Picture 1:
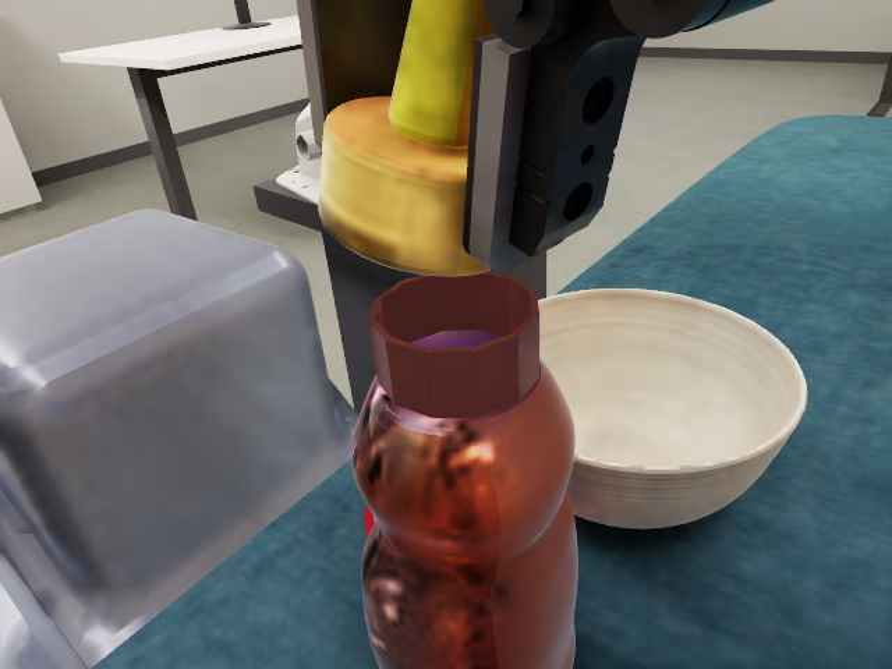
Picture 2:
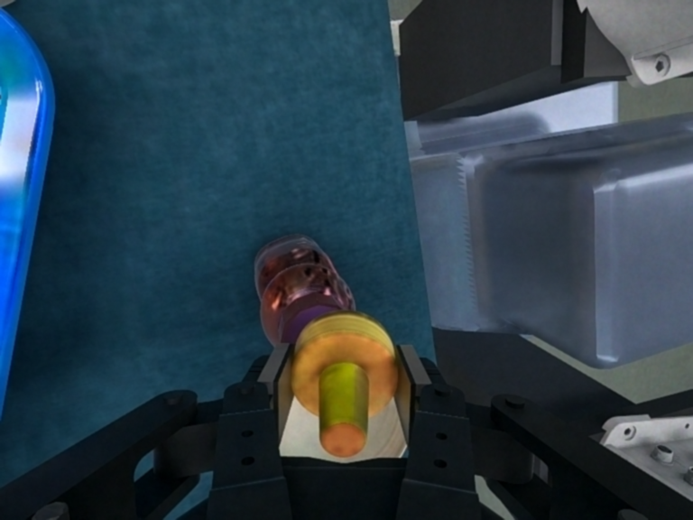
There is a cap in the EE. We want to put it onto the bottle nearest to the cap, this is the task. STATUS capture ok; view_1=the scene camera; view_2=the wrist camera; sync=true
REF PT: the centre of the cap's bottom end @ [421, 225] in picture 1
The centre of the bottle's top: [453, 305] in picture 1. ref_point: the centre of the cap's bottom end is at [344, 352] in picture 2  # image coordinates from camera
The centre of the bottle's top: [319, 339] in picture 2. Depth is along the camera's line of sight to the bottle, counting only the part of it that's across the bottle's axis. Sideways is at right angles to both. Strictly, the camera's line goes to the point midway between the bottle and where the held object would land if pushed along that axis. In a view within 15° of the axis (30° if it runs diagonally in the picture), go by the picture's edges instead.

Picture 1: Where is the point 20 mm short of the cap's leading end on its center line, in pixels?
[438, 127]
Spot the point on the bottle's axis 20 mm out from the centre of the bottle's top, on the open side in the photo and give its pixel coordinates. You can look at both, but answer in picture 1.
[446, 213]
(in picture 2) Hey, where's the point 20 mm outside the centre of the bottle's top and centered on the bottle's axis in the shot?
[327, 359]
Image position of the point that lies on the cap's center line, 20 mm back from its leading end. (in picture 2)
[344, 382]
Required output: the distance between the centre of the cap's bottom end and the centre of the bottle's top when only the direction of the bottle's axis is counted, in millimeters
16 mm
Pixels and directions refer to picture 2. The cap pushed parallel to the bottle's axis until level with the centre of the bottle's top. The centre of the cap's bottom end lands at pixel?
[336, 337]
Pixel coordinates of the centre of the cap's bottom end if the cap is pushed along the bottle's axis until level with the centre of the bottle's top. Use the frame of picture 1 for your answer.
[428, 294]
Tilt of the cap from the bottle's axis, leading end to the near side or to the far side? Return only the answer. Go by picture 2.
near side
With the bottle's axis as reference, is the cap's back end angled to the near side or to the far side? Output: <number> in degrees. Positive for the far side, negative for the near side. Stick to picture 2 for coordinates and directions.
2
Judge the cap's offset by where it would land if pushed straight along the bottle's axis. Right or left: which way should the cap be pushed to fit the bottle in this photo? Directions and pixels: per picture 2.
It should be pushed to the left.
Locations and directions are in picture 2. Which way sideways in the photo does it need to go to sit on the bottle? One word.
left
